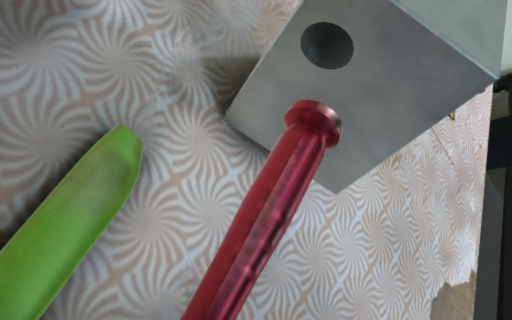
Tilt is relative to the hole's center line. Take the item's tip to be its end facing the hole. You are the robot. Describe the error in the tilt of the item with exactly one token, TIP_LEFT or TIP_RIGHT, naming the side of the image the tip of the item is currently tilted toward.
TIP_RIGHT
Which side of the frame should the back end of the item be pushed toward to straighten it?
Right
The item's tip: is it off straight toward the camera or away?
Toward, by 5°.
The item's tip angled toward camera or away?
toward
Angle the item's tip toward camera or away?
away
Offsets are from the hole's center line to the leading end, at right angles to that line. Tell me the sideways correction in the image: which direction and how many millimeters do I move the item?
Left, 5.5 mm
